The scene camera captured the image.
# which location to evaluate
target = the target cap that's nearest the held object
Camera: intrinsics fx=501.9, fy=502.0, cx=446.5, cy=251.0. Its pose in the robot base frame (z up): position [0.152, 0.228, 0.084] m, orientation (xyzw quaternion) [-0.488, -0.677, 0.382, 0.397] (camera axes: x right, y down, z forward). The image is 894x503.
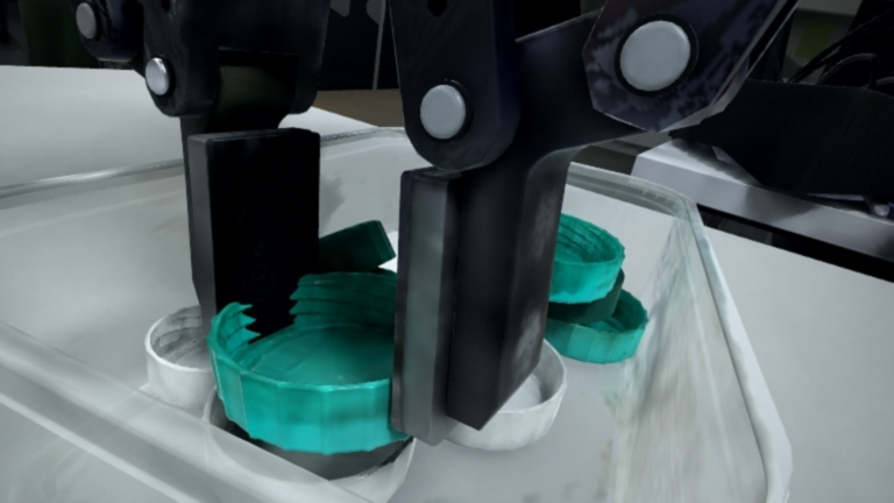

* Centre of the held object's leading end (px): [343, 378]
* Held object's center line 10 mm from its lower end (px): [343, 327]
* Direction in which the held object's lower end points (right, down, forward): [-0.08, 0.94, 0.33]
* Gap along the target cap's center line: 10.5 mm
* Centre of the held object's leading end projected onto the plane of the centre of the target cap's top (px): [338, 424]
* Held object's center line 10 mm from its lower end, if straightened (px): [348, 330]
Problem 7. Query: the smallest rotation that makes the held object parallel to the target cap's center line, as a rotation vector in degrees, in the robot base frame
[-6, 3, 0]
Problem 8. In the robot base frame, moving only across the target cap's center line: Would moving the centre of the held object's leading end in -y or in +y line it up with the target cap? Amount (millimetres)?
-y, 6.0 mm
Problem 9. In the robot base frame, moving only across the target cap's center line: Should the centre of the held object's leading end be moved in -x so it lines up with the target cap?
Yes
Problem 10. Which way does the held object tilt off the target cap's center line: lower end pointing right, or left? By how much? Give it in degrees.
Right, 4°
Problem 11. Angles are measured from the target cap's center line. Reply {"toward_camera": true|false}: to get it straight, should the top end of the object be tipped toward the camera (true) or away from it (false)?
{"toward_camera": true}
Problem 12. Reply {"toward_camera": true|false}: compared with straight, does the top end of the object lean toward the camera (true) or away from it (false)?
{"toward_camera": false}
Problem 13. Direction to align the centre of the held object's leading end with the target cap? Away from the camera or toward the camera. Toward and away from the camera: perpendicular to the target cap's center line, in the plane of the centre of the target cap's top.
Away
